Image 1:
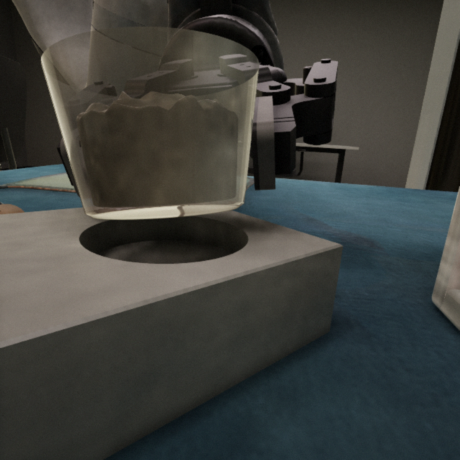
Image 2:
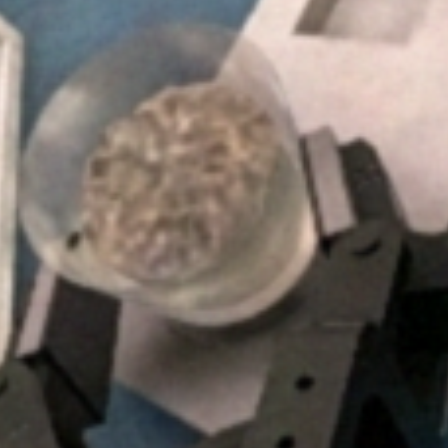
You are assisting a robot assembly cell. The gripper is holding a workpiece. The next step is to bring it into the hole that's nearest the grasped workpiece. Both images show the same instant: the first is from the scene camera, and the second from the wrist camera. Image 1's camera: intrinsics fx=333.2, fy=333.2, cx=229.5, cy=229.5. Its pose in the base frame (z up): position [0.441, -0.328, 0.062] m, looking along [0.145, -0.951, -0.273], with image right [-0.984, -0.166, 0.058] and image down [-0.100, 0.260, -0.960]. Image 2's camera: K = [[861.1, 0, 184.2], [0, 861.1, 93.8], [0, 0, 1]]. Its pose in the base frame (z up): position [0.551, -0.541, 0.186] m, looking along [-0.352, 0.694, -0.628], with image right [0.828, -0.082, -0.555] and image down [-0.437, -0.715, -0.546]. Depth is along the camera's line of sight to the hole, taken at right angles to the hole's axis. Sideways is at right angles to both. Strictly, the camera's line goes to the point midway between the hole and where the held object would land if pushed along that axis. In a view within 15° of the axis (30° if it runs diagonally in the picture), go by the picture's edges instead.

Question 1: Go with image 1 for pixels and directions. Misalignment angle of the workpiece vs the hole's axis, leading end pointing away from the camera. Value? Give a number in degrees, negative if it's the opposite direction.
-8

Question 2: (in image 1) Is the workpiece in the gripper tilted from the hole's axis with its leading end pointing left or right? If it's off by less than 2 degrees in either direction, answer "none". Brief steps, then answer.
Leading end at [168, 210]
30 mm back along its center line: [160, 110]
If it were straight, that would be at [168, 108]
The difference has a component of 9.0 px left
At about 3.51 px/mm, that's 9.0 / 3.51 = 2.6 mm
Its back end leans asin(2.6 / 30) = 5° that way, so its leading end points right
So: right

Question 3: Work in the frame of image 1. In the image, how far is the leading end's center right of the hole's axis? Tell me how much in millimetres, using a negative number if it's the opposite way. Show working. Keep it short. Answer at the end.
Leading end at [168, 210], hole at [167, 233]
Gap along the axis ≈ 7.3 mm
Pushed straight in, it lands at [167, 233]
Its miss has a component of 0.3 px right
Scale that way ≈ 3.23 px/mm
Offset = 0.3 / 3.23 = 0.1 mm
So: 0.1

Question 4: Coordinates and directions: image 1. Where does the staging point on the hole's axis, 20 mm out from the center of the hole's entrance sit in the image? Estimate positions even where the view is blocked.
[168, 169]

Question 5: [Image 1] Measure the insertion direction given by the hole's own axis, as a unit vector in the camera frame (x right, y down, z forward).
[-0.06, 0.96, 0.27]

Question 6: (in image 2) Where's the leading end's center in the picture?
[224, 226]

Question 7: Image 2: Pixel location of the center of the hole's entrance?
[241, 239]

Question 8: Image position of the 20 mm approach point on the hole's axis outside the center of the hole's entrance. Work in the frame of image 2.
[195, 200]

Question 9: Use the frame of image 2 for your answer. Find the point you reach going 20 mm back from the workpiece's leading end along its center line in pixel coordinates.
[188, 189]

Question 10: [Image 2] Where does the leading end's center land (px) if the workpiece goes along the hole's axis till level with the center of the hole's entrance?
[240, 240]

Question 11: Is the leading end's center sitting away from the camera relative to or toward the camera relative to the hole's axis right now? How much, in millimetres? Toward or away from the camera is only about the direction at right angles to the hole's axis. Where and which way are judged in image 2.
toward, 0.1 mm
